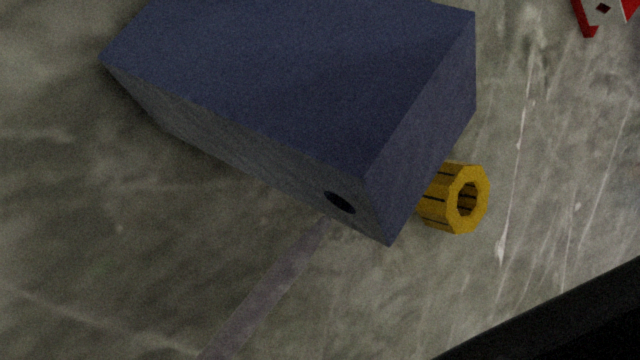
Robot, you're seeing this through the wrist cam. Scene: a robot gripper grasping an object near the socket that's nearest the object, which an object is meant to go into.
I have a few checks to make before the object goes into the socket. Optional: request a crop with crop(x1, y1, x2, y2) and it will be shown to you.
crop(180, 100, 440, 360)
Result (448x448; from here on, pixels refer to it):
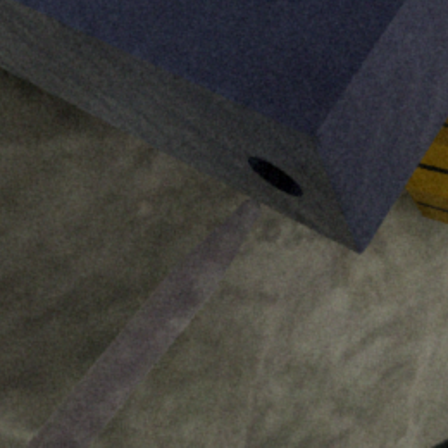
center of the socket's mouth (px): (275, 176)
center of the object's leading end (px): (257, 202)
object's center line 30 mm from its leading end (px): (78, 420)
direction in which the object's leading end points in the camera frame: [0.62, -0.73, 0.29]
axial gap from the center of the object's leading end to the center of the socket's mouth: 4 mm
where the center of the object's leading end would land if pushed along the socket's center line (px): (277, 172)
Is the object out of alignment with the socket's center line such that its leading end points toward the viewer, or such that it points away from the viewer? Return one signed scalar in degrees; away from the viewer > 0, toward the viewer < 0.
+1
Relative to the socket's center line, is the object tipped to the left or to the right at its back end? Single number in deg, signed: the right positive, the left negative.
-5
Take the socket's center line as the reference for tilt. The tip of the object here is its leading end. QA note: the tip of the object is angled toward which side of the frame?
Right
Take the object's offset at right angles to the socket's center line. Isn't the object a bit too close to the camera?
Yes
